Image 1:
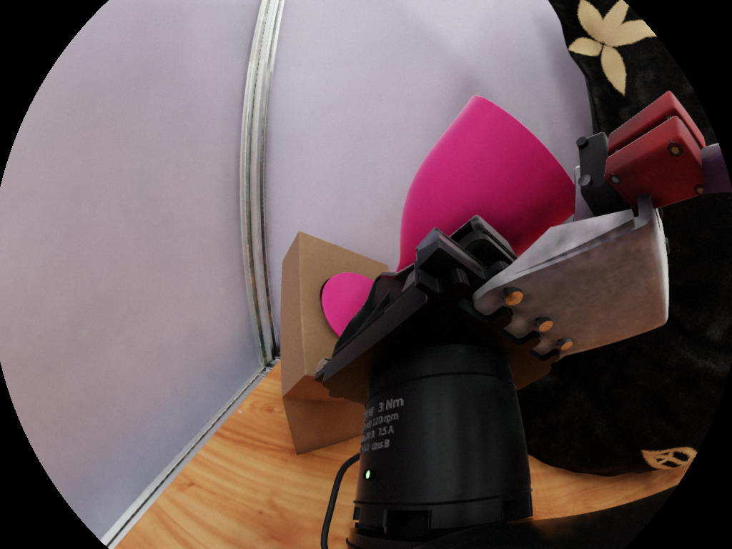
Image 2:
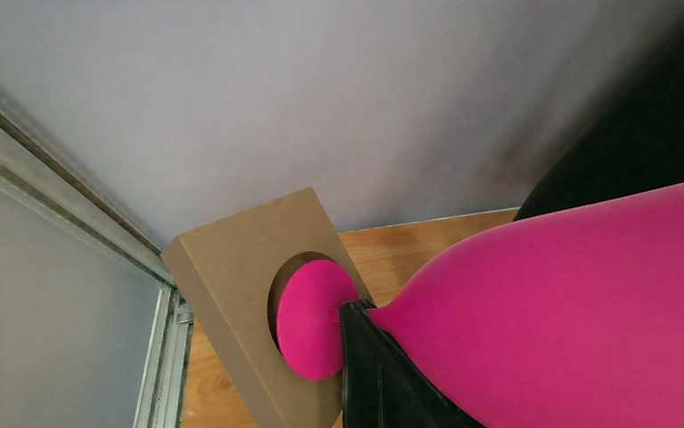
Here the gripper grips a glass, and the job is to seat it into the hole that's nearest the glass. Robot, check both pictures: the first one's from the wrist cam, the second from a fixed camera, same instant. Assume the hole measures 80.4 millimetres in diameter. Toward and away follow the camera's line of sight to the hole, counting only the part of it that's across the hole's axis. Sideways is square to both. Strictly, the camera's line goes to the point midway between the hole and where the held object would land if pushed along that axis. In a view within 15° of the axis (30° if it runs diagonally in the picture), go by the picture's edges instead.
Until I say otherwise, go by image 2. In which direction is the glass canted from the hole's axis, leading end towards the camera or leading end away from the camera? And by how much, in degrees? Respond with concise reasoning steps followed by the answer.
If it were straight, the glass would be seen about 40° from end-on
It's seen about 42° from end-on
Its back end leans 42 - 40 = 2° away from the camera, so its leading end points towards the camera
Answer: 2° towards
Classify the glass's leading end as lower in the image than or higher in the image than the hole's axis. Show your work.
Leading end at (323, 315), hole at (318, 305)
Gap along the axis ≈ 6.0 mm
Pushed straight in, it lands at (318, 315)
Its miss has a component of 10.2 px down in the image
Scale that way ≈ 1.49 px/mm
Offset = 10.2 / 1.49 = 6.8 mm
Answer: Lower
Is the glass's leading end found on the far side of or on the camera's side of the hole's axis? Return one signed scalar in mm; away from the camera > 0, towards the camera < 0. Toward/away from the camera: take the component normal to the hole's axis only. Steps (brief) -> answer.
Image 2: leading end at (323, 315), hole at (318, 305)
Image 1: leading end at (363, 311), hole at (362, 311)
Let g be the gap along the axis, d the offset away from image 2's camera, and s the offset downward in image 2
s ≈ 6.8 mm
In image 2 it looks 3.1 mm out along the axis: 0.63 g + 0.78 d - 0.02 s = 3.1
In image 1 it looks 0.8 mm across the axis (right is positive): 0.97 d + 0.23 s = 0.8
Solving: g = 6.1 mm, d = -0.8 mm
Answer: -0.8
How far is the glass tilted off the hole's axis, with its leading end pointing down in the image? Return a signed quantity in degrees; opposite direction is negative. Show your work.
Leading end at (323, 315)
50 mm back along its center line: (382, 317)
If it were straight, that would be at (380, 307)
The difference has a component of 10.6 px down in the image
At about 1.92 px/mm, that's 10.6 / 1.92 = 5.5 mm
Its back end leans asin(5.5 / 50) = 6° that way, so its leading end points up in the image
Answer: -6
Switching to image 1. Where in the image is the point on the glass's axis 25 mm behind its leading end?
(381, 294)
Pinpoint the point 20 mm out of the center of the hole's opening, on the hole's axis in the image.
(376, 297)
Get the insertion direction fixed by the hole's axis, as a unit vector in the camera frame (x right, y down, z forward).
[-0.55, 0.66, 0.51]
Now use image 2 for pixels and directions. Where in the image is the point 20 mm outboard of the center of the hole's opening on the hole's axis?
(336, 302)
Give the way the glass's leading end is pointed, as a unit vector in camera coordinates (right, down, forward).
[-0.72, 0.24, 0.65]
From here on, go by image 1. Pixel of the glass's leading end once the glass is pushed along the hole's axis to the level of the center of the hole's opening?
(359, 315)
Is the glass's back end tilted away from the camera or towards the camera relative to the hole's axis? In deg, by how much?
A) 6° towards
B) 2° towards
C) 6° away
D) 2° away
A
